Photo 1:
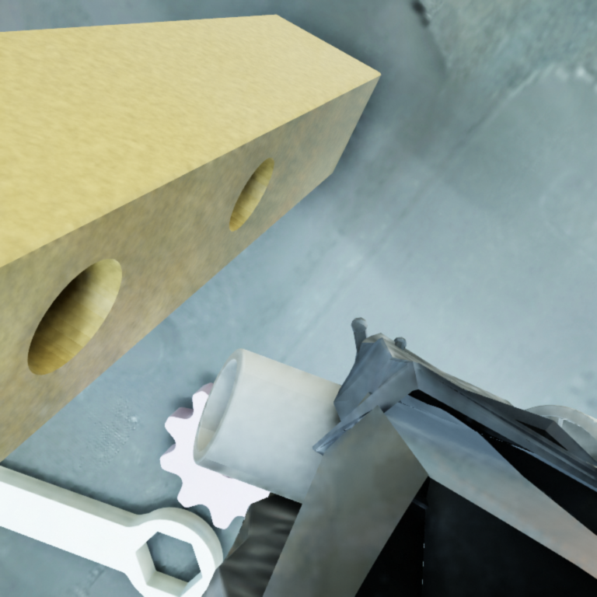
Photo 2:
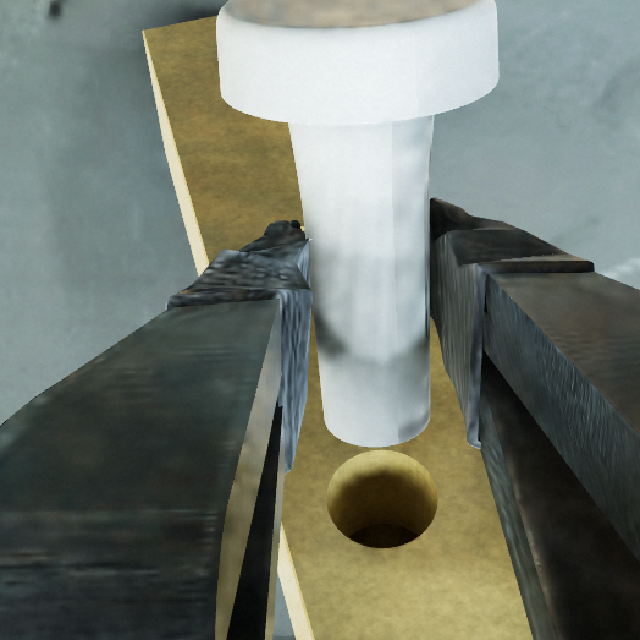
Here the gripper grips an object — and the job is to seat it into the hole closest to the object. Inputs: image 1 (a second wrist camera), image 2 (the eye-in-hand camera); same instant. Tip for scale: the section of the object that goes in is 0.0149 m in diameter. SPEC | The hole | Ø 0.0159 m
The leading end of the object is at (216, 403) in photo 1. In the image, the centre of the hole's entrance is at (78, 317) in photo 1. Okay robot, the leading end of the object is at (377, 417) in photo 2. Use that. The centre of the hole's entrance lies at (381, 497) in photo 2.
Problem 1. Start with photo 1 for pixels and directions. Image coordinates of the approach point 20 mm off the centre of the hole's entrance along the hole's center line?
(221, 407)
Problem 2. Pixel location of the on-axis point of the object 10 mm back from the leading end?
(293, 432)
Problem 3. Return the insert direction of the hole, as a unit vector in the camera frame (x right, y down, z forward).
[-0.85, -0.52, 0.08]
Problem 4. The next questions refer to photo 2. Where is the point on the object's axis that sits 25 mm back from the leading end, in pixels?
(367, 243)
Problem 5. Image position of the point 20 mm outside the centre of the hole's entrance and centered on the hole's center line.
(378, 412)
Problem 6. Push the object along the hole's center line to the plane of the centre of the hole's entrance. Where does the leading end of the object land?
(380, 499)
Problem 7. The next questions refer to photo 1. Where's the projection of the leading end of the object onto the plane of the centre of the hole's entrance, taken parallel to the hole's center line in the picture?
(77, 316)
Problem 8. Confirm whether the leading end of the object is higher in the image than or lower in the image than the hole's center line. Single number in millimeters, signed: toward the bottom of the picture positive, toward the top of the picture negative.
0.0
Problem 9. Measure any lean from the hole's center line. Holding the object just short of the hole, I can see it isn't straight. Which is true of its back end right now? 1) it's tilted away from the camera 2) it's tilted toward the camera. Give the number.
1
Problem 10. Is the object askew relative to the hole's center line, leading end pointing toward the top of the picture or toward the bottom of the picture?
Down
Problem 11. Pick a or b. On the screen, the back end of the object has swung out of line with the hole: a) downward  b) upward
b
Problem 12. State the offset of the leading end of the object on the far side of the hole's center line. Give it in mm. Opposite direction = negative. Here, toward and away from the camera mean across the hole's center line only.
-0.5
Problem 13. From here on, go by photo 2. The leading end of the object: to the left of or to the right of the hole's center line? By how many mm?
Left, 0.2 mm
